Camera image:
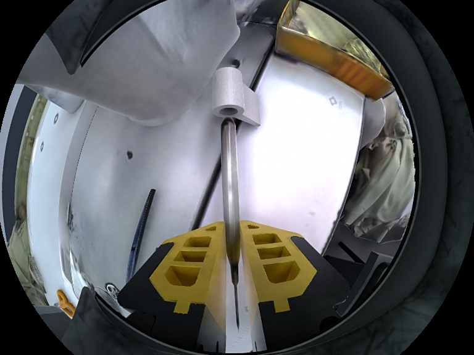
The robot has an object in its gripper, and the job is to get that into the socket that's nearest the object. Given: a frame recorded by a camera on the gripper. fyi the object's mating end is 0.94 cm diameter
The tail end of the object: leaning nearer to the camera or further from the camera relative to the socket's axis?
Nearer
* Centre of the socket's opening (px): (228, 111)
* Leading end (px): (227, 119)
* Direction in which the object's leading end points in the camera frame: [-0.05, -0.99, 0.12]
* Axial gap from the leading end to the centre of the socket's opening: 3.2 mm
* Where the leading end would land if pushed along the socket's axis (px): (227, 114)
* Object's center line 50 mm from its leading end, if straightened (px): (231, 198)
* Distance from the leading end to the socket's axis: 4.3 mm
